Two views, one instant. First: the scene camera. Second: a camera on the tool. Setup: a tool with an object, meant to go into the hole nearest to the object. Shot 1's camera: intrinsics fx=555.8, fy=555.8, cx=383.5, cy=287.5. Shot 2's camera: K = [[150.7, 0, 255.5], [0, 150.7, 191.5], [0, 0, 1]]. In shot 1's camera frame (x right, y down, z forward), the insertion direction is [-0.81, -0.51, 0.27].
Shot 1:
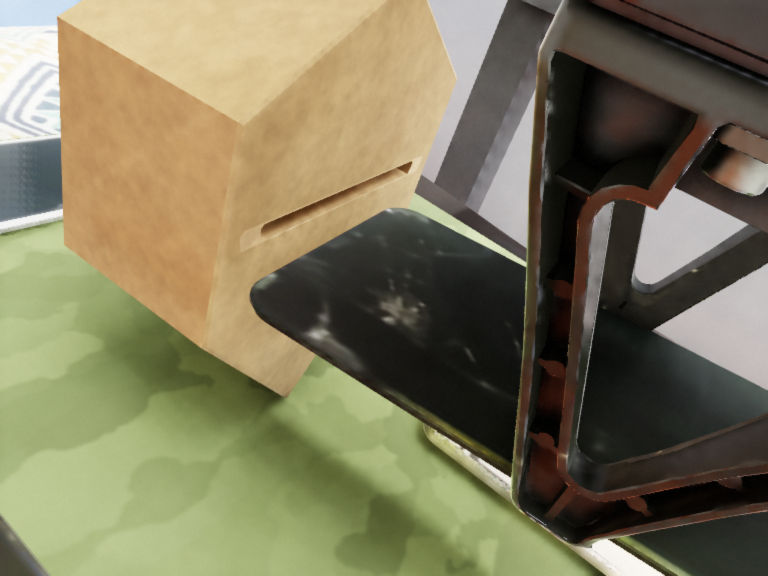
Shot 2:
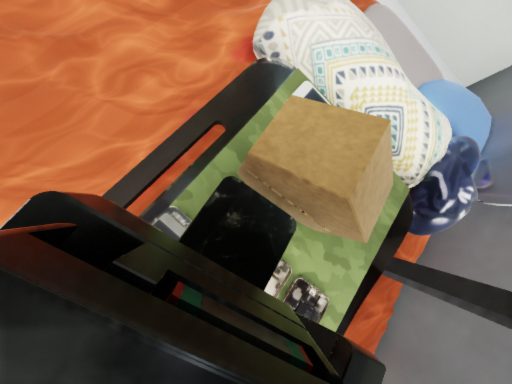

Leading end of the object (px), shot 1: [331, 242]
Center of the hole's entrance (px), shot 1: [349, 194]
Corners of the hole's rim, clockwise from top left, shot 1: [261, 225], [413, 160], [408, 173], [258, 242]
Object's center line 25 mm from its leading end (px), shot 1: [412, 287]
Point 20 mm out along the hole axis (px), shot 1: [407, 228]
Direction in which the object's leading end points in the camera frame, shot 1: [-0.83, -0.47, 0.28]
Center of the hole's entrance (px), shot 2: [290, 202]
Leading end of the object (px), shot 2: [265, 198]
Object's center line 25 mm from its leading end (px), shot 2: [249, 224]
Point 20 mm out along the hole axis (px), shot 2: [278, 223]
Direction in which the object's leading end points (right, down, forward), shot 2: [0.53, -0.81, 0.25]
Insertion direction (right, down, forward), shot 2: [0.55, -0.81, 0.21]
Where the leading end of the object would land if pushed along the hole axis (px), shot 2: [270, 189]
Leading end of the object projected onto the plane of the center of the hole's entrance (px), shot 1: [305, 226]

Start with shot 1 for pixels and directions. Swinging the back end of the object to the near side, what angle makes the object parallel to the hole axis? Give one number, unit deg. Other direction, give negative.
0

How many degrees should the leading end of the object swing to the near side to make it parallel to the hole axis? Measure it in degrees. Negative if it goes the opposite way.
0

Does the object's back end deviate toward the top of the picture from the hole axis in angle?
Yes

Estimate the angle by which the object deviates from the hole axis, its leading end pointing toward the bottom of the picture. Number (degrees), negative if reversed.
+3

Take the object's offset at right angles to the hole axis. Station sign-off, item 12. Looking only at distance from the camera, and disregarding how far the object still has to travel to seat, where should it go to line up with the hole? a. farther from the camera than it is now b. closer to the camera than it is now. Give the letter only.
a

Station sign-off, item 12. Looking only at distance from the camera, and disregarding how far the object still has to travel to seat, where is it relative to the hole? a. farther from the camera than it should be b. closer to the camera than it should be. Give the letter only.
b

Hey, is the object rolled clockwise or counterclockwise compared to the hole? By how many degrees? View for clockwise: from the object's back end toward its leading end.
0°
